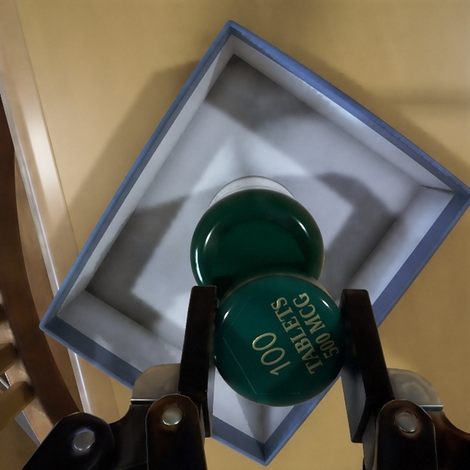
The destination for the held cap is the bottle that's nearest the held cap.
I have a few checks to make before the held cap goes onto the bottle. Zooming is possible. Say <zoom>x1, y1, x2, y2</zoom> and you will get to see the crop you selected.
<zoom>150, 180, 430, 460</zoom>
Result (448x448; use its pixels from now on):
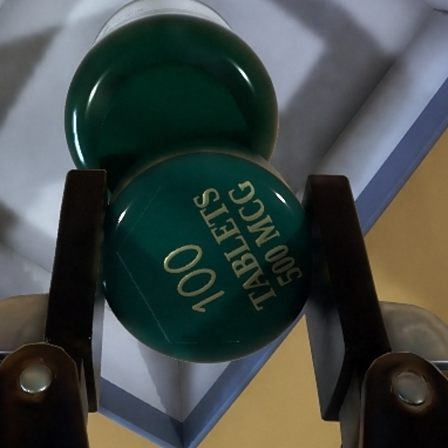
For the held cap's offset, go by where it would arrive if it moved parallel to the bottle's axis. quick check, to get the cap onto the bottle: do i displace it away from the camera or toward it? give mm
toward the camera, 17.0 mm
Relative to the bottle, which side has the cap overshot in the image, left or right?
Right
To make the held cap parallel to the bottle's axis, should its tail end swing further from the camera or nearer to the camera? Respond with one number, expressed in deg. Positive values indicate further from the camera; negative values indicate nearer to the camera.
4
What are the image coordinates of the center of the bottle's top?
(174, 152)
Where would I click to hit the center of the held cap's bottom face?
(201, 232)
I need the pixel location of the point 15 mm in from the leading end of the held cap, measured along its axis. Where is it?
(205, 257)
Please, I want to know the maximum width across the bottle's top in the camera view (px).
155 px
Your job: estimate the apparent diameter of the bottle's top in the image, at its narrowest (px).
148 px
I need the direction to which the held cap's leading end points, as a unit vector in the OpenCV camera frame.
[0.04, -0.12, 0.99]
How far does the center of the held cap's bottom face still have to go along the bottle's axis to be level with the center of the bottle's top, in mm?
1.3 mm
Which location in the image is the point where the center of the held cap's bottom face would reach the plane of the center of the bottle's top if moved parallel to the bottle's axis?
(201, 229)
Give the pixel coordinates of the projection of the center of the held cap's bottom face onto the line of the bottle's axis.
(174, 153)
